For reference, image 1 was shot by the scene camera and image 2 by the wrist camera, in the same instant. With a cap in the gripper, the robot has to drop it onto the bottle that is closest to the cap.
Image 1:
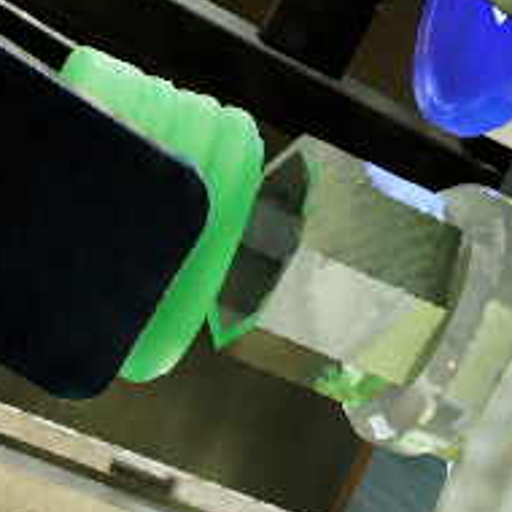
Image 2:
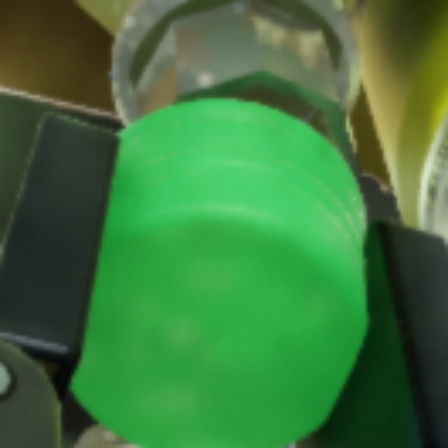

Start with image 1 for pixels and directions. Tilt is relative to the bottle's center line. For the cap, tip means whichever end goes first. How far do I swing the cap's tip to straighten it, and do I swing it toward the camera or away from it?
6°, away from the camera
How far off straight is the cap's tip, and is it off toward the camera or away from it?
6°, toward the camera
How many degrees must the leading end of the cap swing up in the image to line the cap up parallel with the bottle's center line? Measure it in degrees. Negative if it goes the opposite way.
-1
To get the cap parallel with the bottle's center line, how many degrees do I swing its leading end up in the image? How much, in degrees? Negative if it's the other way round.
-1
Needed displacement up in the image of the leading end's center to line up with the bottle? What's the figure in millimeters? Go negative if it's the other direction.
3.0
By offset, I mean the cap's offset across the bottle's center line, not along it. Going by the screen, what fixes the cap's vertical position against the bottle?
Bring it higher
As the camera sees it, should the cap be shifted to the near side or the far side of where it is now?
the near side
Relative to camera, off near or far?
Far
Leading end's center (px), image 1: (208,255)
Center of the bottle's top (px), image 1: (260,241)
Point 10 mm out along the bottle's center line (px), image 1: (160,197)
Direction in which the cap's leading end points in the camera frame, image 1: [0.91, 0.36, 0.20]
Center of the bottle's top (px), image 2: (250,168)
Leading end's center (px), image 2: (221,213)
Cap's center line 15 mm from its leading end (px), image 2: (212,320)
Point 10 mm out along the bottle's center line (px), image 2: (259,233)
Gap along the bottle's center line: 3.2 mm
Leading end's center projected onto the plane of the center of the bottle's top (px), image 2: (219,193)
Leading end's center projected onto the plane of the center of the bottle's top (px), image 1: (239,269)
